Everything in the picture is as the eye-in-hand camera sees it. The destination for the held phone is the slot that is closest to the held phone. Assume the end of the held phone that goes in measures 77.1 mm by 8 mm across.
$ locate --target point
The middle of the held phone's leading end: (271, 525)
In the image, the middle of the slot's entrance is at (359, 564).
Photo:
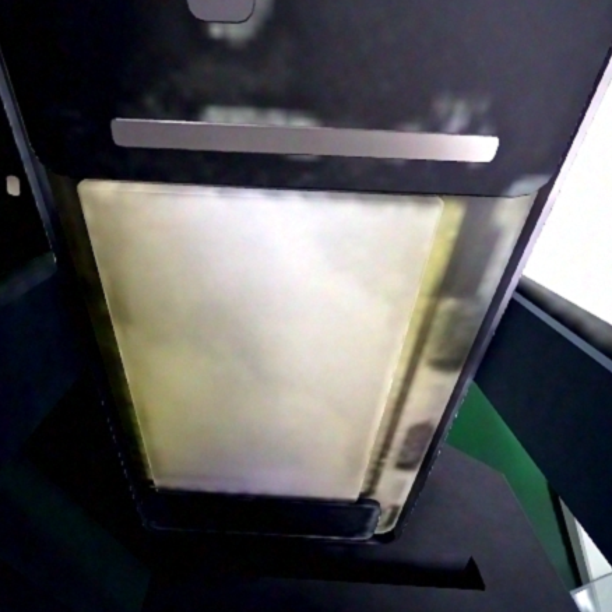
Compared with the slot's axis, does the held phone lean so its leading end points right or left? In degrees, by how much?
0.9° left

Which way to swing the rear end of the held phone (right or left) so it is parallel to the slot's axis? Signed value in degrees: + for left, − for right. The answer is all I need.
0.9

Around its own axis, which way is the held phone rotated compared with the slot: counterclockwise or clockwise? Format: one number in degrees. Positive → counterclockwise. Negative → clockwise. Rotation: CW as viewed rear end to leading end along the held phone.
0.3

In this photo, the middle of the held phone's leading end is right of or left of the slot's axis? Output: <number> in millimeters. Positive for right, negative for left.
-29.4

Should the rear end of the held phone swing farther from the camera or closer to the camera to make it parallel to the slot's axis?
Farther

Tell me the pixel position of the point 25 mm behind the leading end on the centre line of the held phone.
(273, 482)

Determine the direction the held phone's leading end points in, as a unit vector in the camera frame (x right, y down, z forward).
[-0.04, 0.83, 0.55]

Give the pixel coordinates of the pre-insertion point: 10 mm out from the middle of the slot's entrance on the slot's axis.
(364, 547)

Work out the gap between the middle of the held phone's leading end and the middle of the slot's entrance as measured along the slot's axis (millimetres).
17.3

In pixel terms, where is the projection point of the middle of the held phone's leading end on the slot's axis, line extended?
(367, 533)

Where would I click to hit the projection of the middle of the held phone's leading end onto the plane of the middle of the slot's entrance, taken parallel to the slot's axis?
(268, 557)

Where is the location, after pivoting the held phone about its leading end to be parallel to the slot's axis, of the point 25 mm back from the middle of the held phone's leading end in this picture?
(274, 472)

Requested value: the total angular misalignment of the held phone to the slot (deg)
6.6
